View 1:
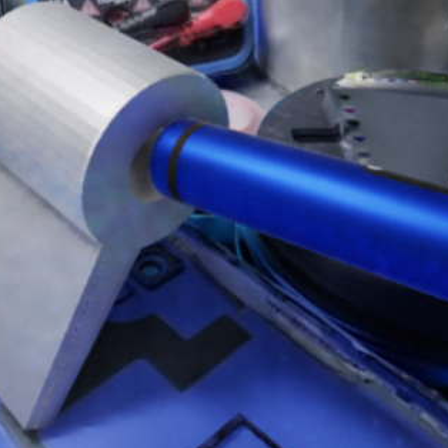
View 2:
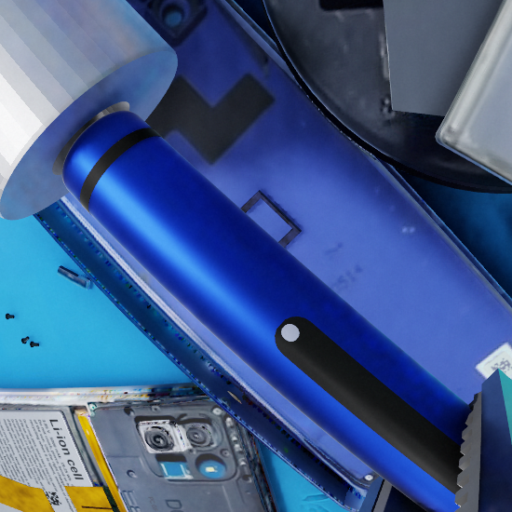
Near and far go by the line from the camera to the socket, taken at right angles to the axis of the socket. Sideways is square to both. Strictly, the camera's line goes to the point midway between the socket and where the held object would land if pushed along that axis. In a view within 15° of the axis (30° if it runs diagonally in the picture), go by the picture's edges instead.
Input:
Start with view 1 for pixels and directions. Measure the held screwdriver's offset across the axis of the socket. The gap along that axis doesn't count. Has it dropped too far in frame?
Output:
No
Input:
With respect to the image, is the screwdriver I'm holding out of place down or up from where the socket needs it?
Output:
up
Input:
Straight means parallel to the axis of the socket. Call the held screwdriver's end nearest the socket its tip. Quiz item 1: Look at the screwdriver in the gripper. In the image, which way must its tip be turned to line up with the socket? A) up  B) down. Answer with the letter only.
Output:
A
